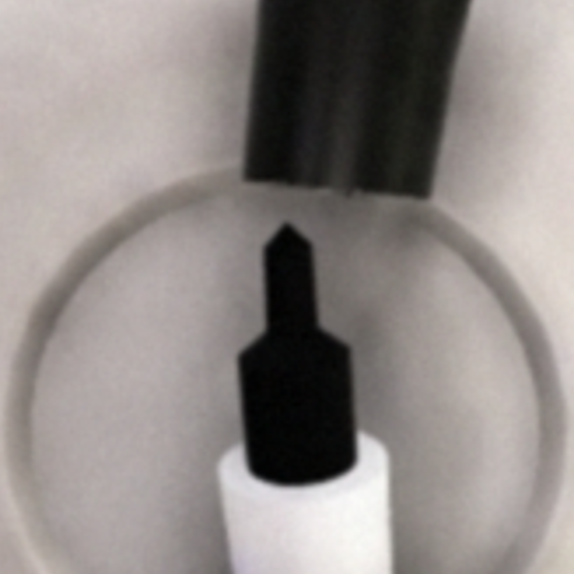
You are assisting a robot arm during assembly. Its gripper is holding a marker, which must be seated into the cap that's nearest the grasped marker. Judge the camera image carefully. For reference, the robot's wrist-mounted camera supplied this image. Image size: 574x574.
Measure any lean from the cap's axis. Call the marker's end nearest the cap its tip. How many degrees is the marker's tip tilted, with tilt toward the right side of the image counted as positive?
-8°
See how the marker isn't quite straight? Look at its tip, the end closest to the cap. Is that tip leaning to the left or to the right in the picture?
Left
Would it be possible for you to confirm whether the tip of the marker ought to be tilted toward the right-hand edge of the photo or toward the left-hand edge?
It ought to be tilted toward the right-hand edge.
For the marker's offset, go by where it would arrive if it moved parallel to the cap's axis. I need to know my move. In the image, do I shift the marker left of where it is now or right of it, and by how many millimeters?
Right of it, 4 mm
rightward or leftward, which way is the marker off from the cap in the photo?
leftward
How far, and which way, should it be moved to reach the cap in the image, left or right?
4 mm right
